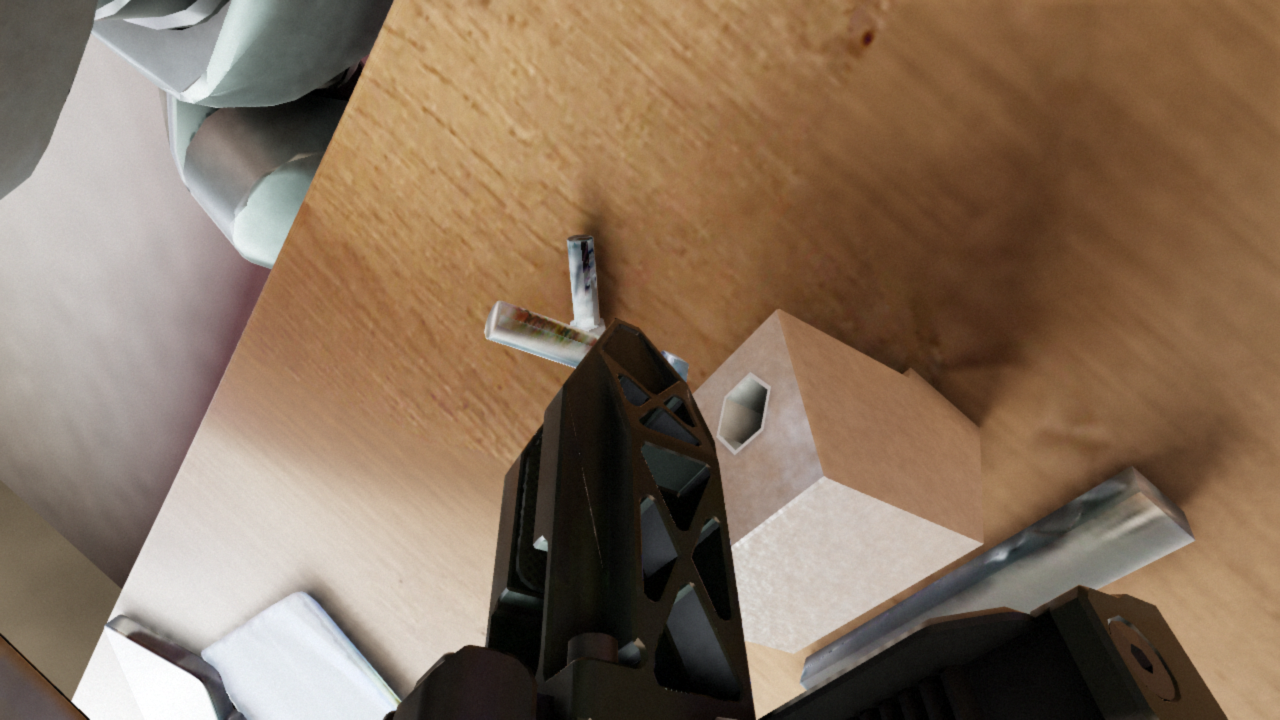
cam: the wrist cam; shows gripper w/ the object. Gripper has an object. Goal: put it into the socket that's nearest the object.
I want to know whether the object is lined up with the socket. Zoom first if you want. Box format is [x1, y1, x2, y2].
[450, 160, 900, 610]
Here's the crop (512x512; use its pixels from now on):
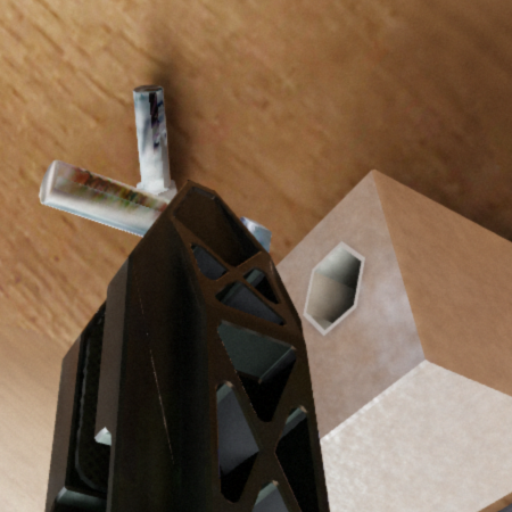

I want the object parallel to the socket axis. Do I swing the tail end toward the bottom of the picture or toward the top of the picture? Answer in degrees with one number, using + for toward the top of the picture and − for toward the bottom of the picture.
4

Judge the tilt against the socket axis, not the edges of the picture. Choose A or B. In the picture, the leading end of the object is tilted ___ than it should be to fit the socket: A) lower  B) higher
B

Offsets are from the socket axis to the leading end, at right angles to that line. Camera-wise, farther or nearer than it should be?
Nearer

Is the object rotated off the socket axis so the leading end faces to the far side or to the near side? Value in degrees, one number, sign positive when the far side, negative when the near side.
5

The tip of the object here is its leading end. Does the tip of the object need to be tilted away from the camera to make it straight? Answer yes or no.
no
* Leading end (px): (254, 252)
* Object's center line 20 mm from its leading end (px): (160, 219)
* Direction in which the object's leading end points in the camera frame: [0.83, 0.29, 0.48]
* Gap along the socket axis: 20 mm
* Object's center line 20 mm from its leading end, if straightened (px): (160, 210)
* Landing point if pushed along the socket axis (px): (338, 289)
